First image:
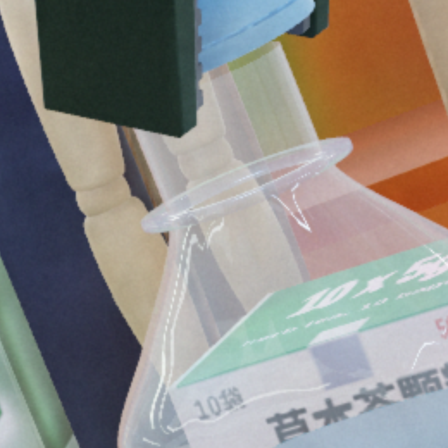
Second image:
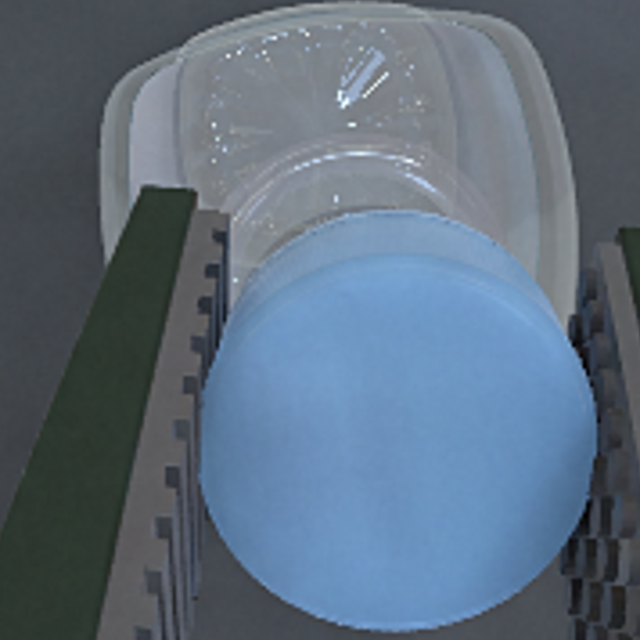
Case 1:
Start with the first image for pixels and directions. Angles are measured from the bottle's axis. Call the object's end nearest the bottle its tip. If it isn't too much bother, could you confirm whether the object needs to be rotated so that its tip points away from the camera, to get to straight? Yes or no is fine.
No
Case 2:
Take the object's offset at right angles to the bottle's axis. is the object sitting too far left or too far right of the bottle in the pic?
too far right
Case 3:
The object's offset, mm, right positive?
3.7 mm
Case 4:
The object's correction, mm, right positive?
-3.7 mm
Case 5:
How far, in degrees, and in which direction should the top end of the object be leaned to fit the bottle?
3° to the right
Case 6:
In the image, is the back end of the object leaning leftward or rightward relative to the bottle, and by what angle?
Leftward, 3°
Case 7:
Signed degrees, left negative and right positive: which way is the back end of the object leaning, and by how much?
-3°
